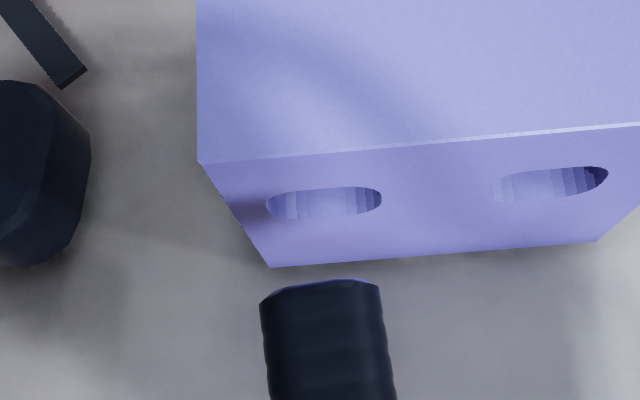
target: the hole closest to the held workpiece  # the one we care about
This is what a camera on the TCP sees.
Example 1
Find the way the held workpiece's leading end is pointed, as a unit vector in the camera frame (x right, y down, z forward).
[-0.14, -0.91, 0.38]

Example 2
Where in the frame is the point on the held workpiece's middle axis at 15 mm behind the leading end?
[327, 354]

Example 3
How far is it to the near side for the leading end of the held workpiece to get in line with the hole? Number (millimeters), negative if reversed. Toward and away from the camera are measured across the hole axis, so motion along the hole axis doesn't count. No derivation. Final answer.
-6

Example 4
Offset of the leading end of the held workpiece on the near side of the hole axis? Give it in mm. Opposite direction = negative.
6

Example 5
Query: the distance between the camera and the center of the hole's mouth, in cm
18.2 cm

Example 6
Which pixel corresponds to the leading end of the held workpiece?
[318, 292]

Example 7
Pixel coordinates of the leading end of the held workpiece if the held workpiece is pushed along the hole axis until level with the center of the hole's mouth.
[312, 197]

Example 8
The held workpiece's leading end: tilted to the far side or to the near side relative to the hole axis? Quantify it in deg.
4 degrees to the far side

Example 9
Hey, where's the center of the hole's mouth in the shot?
[324, 203]

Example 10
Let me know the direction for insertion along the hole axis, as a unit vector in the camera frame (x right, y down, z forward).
[-0.06, -0.95, 0.32]

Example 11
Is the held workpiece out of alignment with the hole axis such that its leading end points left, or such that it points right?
left

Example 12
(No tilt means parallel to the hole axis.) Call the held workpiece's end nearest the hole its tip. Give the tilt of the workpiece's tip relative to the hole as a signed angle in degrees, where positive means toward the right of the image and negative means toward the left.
-5°
